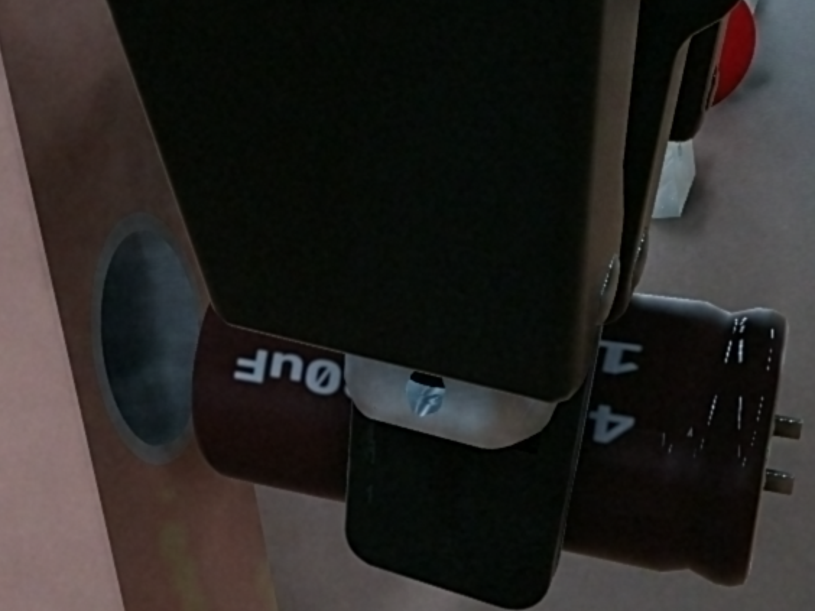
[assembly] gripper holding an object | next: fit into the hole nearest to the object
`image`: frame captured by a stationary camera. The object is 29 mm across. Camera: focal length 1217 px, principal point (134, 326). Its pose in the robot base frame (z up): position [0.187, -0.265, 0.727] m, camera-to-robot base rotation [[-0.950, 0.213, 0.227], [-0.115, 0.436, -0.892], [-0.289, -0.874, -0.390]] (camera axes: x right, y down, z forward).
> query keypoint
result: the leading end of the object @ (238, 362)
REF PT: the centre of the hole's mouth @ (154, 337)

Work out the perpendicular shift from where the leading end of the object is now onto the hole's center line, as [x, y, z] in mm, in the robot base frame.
[-2.7, -9.3, -0.3]

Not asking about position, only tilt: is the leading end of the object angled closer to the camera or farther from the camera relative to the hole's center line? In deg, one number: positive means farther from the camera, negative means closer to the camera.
+1

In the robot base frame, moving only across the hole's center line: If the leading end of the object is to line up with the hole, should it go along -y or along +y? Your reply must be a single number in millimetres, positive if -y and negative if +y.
+9.3

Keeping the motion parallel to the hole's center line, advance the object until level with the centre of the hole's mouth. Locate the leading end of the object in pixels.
(127, 370)

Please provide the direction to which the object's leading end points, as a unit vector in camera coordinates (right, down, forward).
[-0.87, -0.14, 0.48]

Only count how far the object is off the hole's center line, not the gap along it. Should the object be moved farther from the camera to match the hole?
Yes

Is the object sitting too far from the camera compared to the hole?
No

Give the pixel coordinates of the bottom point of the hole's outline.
(163, 446)

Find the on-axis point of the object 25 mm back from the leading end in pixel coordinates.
(433, 395)

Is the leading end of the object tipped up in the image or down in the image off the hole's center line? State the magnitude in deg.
13 degrees up

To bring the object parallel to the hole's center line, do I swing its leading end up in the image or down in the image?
down

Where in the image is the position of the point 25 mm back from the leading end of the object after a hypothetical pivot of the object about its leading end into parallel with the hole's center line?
(436, 347)

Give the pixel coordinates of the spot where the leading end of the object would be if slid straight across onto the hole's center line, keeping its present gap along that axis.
(261, 328)

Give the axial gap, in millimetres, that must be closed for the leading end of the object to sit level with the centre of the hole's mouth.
16.0 mm

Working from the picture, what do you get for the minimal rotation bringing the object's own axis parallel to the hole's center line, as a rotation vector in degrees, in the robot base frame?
[3, 10, 7]

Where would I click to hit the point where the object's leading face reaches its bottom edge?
(225, 474)
